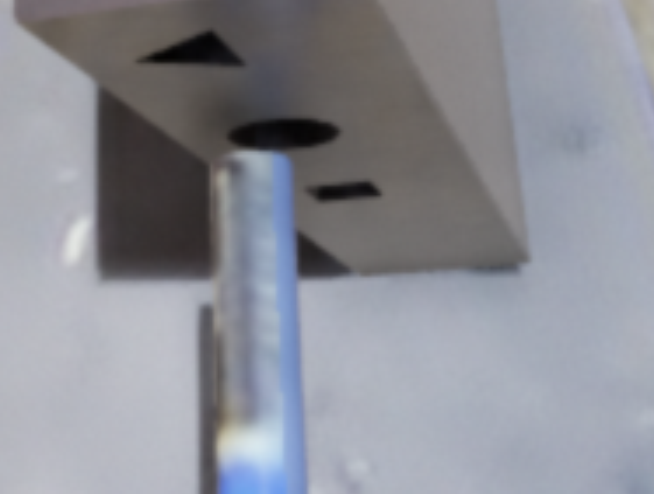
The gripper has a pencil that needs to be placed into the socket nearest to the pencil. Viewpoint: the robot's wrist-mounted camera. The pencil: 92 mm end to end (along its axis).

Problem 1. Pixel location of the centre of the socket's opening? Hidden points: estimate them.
(283, 134)
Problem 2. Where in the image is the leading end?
(251, 164)
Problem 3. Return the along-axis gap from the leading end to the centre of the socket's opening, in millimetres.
3.8
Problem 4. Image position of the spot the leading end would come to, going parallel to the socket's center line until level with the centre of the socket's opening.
(249, 128)
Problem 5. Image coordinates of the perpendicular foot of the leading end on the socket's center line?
(285, 170)
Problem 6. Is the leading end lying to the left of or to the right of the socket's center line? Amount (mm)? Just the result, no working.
3.5 mm left
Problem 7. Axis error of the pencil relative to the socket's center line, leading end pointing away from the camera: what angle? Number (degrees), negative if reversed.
4.8
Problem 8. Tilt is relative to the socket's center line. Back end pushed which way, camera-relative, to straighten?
Away from the camera.
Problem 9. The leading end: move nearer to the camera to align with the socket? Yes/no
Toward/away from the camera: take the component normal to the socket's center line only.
no
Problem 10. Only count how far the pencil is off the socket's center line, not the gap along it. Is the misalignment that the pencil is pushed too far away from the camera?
No
